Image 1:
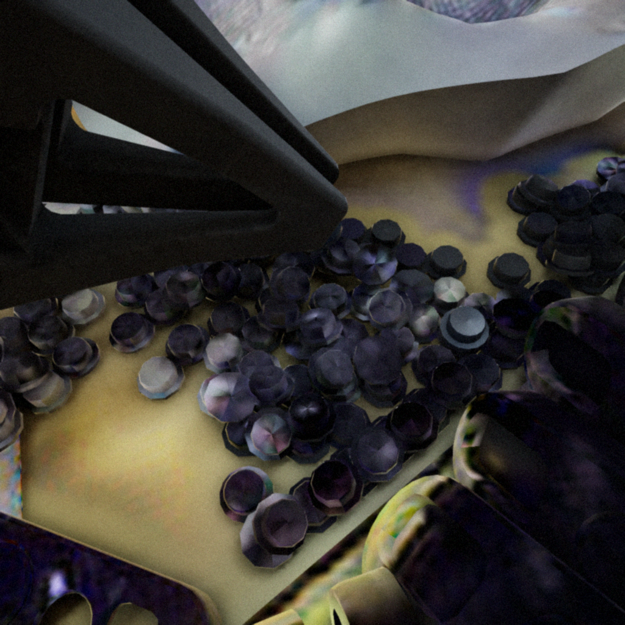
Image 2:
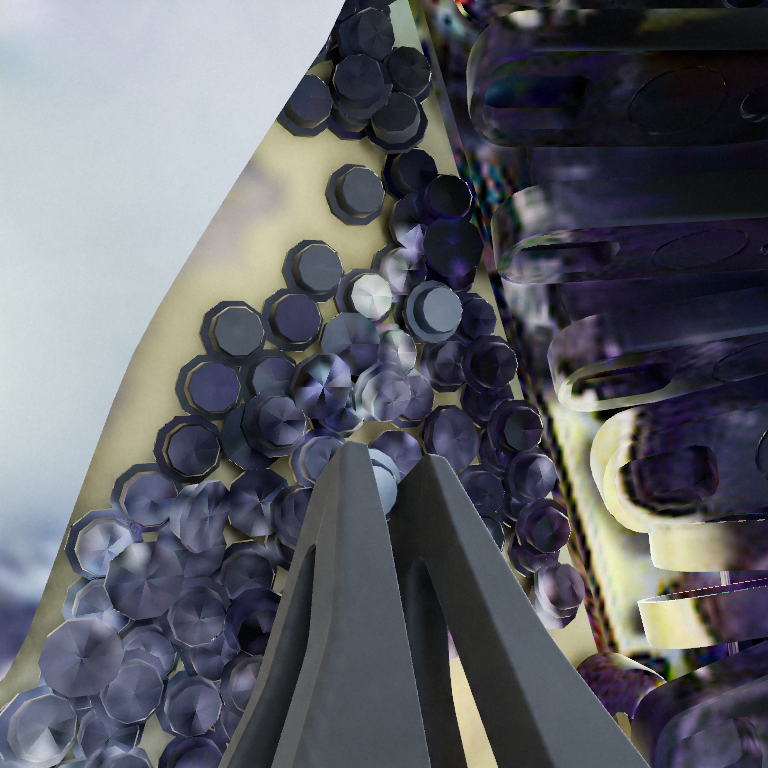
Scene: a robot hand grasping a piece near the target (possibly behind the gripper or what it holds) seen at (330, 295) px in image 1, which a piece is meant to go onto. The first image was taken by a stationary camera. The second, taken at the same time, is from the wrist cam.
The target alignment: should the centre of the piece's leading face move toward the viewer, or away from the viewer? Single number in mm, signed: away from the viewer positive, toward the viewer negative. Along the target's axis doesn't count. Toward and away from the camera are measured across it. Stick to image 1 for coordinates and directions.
-3.0
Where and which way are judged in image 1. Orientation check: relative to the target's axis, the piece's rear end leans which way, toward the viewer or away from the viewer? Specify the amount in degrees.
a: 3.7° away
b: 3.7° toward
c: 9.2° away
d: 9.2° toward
a
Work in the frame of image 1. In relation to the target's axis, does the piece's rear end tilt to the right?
no
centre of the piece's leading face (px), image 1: (316, 232)
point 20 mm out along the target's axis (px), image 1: (329, 252)
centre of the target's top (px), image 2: (328, 461)
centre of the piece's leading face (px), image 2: (360, 485)
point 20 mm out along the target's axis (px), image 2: (370, 470)
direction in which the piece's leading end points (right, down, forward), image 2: [-0.32, -0.14, 0.94]
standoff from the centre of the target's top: 24.4 mm
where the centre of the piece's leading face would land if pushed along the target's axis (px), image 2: (310, 472)
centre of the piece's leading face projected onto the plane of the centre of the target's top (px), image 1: (320, 287)
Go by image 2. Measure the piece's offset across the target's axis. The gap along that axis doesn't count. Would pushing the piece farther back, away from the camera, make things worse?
No
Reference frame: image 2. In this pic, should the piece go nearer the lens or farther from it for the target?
Farther
